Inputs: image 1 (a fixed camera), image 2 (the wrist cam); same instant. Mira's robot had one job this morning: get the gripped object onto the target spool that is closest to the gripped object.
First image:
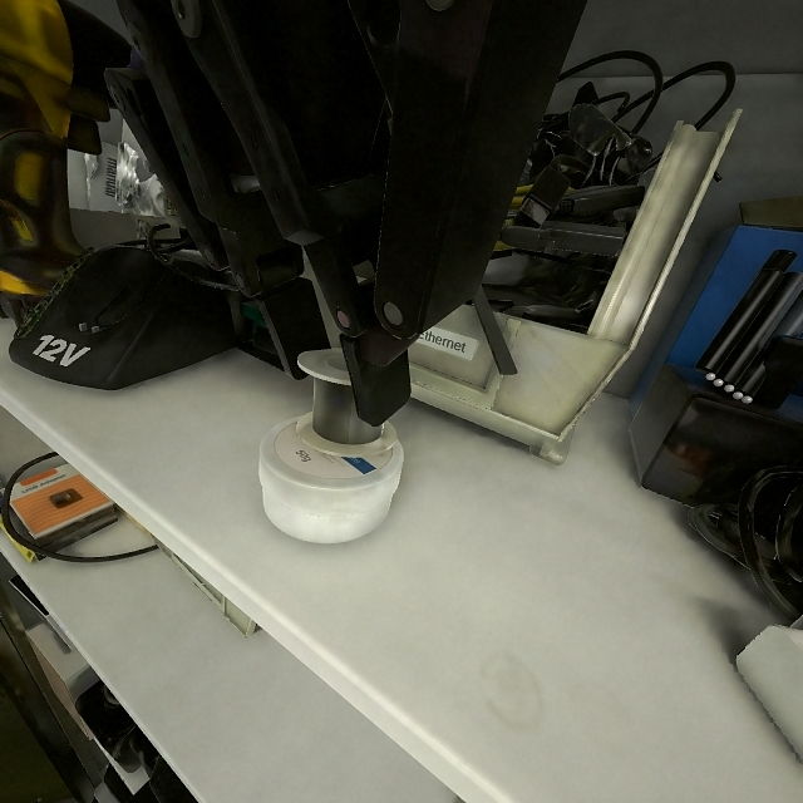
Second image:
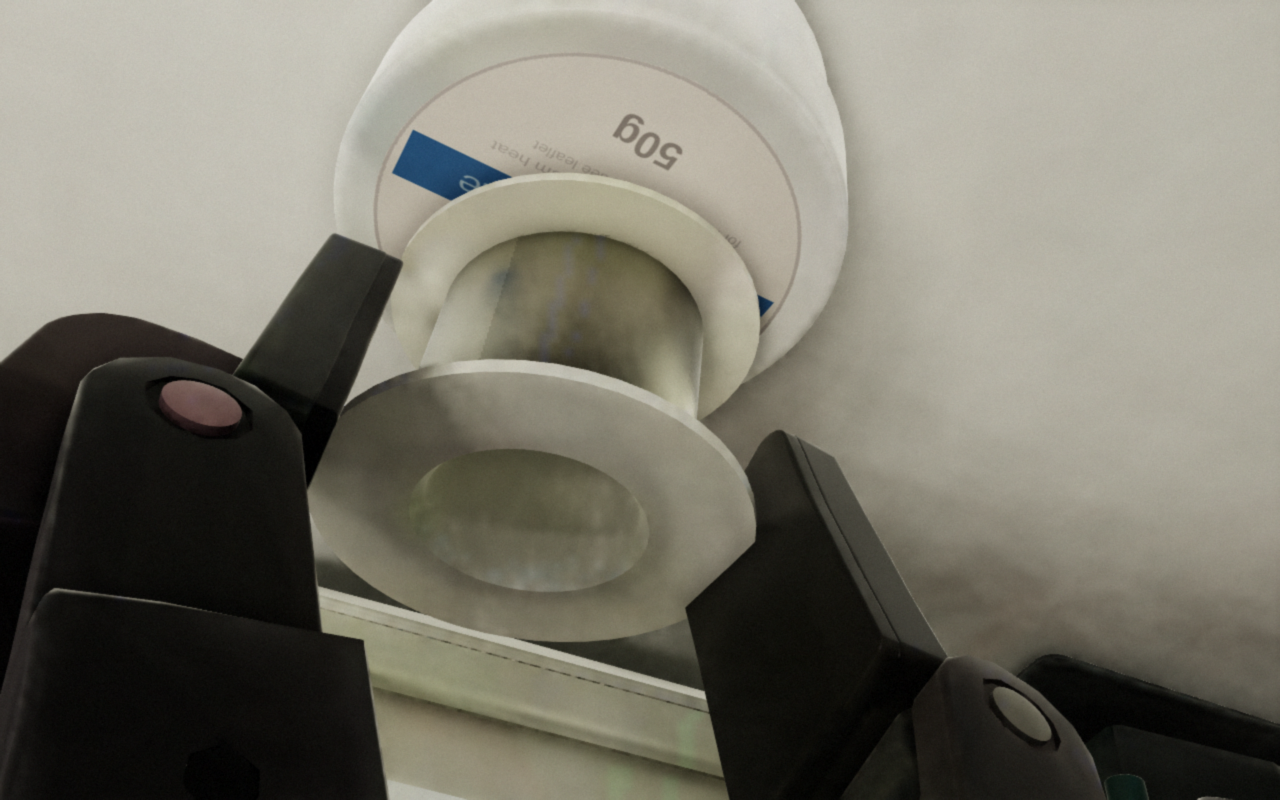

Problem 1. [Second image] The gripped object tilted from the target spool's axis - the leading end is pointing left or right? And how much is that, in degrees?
0.9° left
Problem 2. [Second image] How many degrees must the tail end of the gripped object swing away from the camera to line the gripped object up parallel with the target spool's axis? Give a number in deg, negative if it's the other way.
-0.7
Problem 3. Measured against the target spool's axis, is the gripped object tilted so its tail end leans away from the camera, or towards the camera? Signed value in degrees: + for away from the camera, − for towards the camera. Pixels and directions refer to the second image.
0.7
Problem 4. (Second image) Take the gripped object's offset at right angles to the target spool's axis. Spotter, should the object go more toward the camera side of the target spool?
Yes
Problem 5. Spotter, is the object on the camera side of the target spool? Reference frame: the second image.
No
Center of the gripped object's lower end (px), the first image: [347, 430]
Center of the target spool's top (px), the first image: [336, 443]
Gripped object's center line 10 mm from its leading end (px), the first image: [350, 411]
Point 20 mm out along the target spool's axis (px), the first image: [340, 401]
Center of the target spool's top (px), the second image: [582, 248]
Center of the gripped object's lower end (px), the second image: [574, 321]
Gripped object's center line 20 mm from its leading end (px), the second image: [548, 441]
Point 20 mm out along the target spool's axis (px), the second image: [552, 363]
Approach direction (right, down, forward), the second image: [0.11, -0.69, 0.72]
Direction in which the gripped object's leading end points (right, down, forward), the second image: [0.10, -0.70, 0.71]
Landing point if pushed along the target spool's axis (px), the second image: [576, 314]
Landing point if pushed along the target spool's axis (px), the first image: [347, 433]
